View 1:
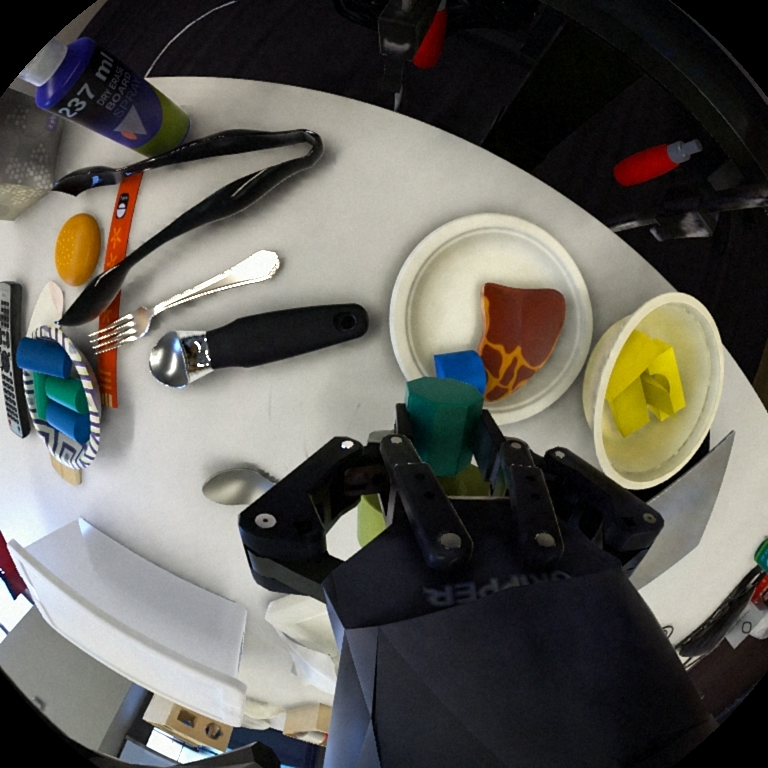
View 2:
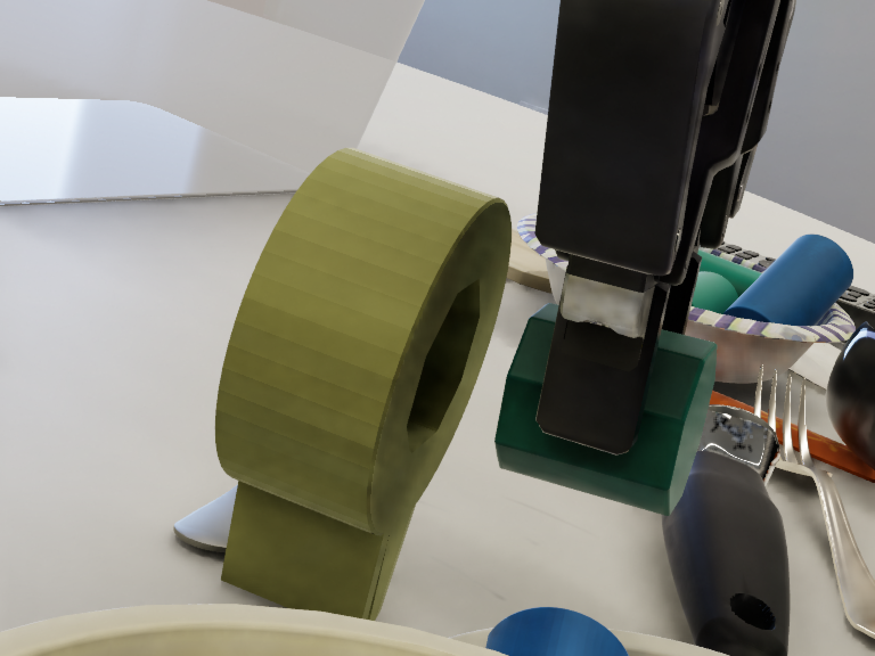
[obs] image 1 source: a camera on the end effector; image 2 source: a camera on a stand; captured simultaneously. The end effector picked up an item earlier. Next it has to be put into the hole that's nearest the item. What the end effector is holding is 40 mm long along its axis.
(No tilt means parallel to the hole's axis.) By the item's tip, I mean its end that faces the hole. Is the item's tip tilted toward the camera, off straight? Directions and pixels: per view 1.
No.

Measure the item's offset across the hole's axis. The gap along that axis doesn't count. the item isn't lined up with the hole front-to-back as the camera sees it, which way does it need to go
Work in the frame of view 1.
back, away from the camera
